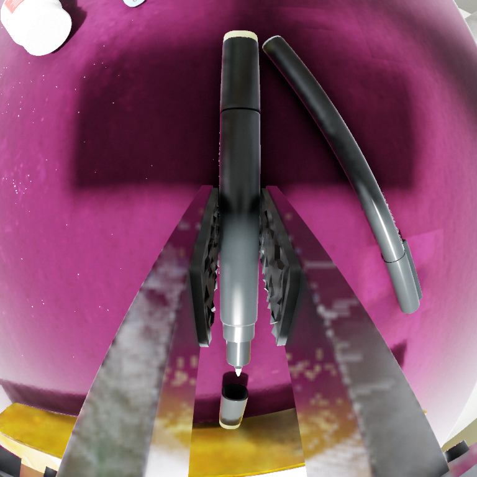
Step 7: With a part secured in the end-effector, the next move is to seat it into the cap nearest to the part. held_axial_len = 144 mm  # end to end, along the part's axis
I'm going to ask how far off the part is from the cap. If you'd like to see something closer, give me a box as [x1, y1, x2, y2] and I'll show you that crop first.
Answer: [170, 310, 310, 450]
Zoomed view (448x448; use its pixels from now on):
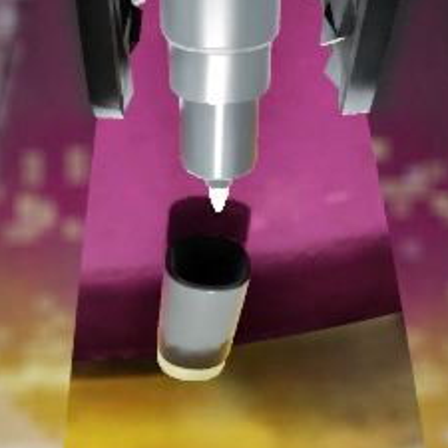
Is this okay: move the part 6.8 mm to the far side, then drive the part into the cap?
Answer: Not yet. Tilt the part's back end 7 degrees right, pivoting on its leading end. Then make that move, and slide it straight in.
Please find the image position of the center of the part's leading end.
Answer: (218, 208)
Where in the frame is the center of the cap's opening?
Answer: (208, 259)
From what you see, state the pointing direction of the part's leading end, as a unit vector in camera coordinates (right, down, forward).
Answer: [-0.01, 0.99, 0.13]
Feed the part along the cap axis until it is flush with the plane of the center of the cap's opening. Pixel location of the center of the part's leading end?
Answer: (203, 288)
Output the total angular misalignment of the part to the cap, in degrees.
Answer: 7 degrees
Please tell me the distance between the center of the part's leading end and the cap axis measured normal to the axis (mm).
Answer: 6.8 mm
